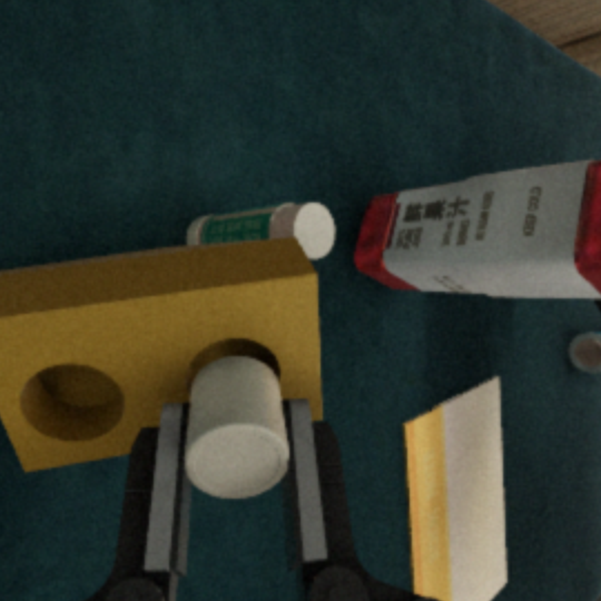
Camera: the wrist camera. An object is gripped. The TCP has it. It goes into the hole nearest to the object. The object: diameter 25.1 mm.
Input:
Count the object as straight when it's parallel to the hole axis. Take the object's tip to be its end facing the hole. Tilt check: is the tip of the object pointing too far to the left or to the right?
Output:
right
